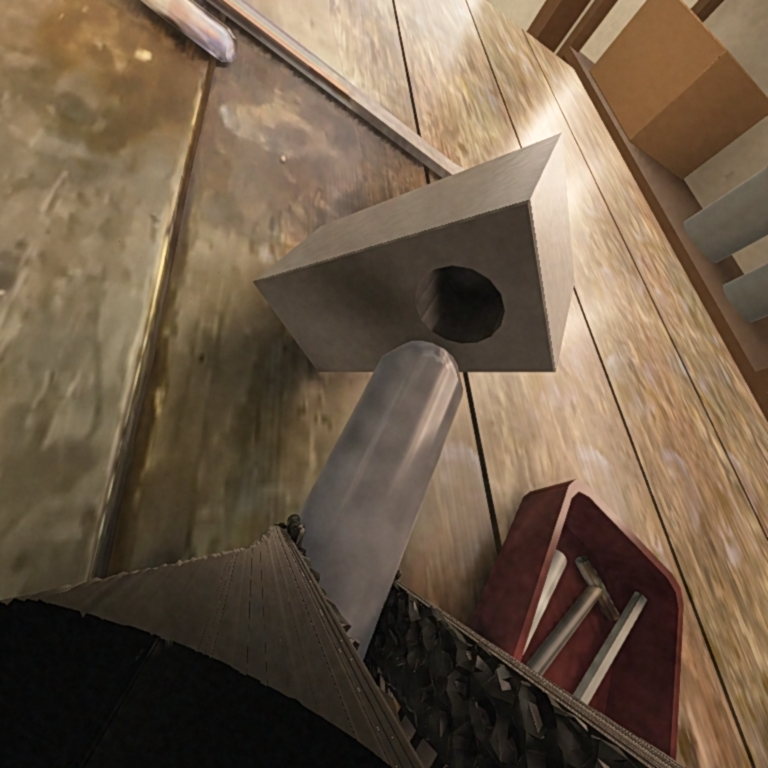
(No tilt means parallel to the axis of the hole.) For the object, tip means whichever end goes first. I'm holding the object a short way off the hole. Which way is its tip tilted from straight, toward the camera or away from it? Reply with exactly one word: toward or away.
toward
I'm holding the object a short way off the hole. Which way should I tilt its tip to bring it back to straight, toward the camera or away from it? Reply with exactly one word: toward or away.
away
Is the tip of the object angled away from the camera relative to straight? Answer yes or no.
no
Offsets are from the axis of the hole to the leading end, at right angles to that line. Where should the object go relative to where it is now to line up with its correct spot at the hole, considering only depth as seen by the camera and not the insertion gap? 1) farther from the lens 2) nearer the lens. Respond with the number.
2
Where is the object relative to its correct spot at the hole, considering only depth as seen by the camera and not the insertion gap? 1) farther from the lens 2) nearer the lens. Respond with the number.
1
